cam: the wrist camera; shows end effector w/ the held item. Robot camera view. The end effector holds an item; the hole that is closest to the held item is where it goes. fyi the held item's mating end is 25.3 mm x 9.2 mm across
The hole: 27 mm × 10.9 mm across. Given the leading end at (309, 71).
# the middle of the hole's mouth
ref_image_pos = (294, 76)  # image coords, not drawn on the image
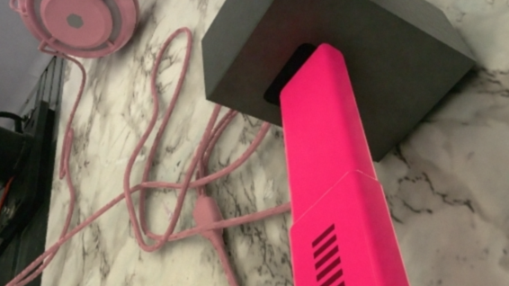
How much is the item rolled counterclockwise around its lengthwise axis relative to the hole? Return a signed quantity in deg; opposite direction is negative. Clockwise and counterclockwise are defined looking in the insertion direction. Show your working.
Across its leading end, its midline runs from (288, 96) to (333, 45)
Matched to the hole, that would run from (290, 97) to (331, 44)
So it's rolled about 4° clockwise
Answer: -4
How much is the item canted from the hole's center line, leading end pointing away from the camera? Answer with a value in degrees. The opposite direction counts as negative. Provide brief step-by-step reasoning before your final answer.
If it were straight, the item would be seen about 39° from end-on
It's seen about 34° from end-on
Its rear end leans 39 - 34 = 5° toward the camera, so its leading end points away from the camera
Answer: +5
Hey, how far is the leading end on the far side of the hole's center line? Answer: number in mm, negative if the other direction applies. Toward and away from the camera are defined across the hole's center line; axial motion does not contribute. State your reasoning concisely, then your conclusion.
Leading end at (309, 71), hole at (294, 76)
Gap along the axis ≈ 3.6 mm
Pushed straight in, it lands at (307, 65)
Its miss has a component of 7.1 px toward the camera
Scale that way ≈ 2.37 px/mm
Offset = 7.1 / 2.37 = 3.0 mm
Answer: -3.0
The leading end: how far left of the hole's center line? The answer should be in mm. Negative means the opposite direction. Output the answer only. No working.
-5.5
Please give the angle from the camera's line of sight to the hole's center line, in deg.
39°
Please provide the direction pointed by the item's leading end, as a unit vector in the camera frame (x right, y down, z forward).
[-0.12, -0.66, 0.74]
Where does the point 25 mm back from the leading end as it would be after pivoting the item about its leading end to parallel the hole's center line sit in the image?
(325, 123)
